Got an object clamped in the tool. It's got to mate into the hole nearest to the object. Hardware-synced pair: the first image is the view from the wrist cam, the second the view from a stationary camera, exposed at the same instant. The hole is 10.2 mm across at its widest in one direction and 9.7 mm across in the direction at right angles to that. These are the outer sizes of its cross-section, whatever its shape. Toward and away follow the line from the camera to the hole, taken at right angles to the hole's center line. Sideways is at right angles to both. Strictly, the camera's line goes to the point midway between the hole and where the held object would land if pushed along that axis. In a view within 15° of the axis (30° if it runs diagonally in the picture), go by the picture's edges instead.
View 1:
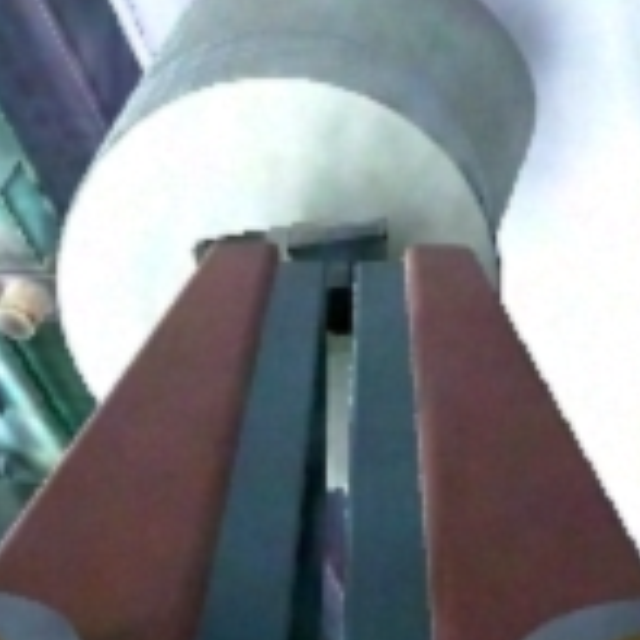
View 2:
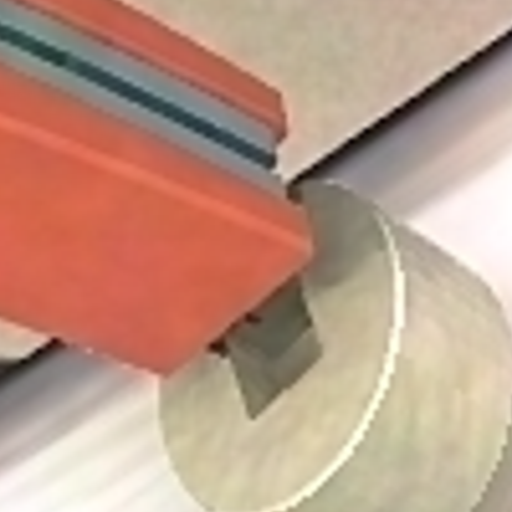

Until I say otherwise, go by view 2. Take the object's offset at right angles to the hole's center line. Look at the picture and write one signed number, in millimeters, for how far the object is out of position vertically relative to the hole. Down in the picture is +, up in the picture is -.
-0.8 mm

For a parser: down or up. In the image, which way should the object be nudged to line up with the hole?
down

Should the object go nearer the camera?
Yes

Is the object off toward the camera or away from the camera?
away from the camera

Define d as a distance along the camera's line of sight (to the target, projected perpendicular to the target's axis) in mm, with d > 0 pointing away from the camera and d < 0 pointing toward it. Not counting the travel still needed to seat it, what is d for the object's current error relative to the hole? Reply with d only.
5.2
